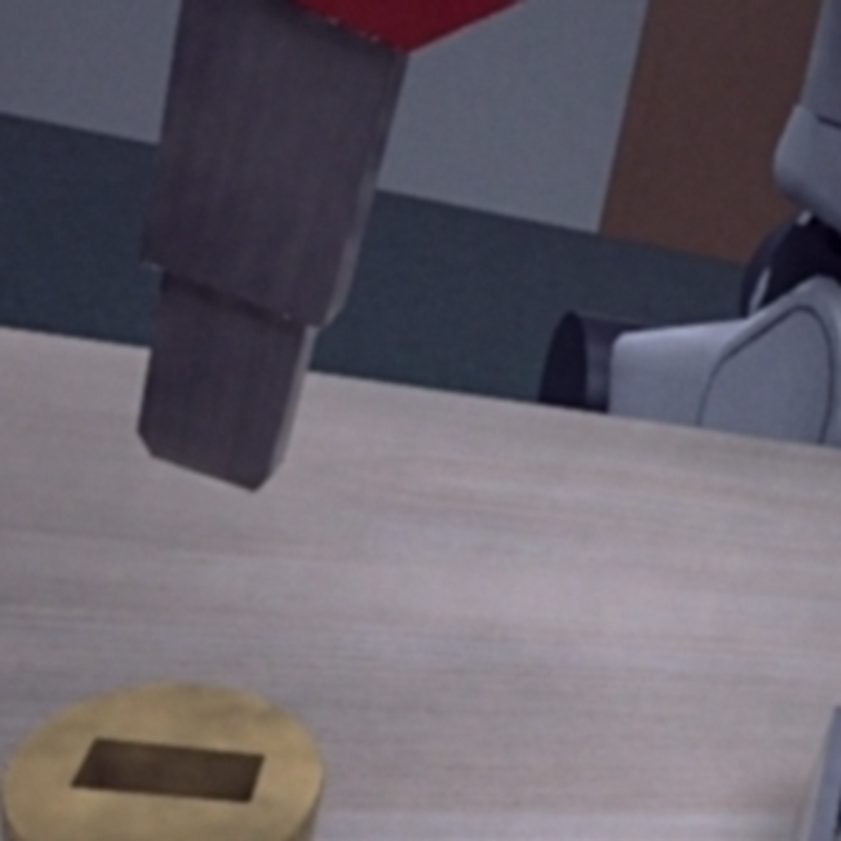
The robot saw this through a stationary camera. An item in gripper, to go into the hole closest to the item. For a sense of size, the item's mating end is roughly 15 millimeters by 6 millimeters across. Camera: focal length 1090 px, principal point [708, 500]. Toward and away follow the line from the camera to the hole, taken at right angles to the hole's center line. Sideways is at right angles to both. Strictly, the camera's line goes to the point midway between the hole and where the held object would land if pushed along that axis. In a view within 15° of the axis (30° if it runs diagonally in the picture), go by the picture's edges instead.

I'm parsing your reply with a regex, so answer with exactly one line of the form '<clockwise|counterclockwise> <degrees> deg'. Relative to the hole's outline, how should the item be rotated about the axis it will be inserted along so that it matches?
counterclockwise 8 deg
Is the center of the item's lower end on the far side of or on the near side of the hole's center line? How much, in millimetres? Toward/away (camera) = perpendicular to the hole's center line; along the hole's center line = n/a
3.8 mm to the far side
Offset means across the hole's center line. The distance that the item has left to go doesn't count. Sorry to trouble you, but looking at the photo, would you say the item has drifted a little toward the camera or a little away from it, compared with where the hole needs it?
away
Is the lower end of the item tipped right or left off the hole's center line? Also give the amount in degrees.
6° left
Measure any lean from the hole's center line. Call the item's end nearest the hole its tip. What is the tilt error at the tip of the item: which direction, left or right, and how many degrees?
Left, 6°
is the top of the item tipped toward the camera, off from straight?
yes
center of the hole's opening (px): [171, 770]
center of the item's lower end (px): [206, 472]
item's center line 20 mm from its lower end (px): [246, 281]
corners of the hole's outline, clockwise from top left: [94, 737], [265, 754], [250, 804], [68, 787]
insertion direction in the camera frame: [-0.26, 0.88, 0.41]
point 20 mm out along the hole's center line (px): [183, 604]
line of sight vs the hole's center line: 49°
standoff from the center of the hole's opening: 32.0 mm
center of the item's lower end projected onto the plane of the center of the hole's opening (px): [185, 745]
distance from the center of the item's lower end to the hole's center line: 4.0 mm
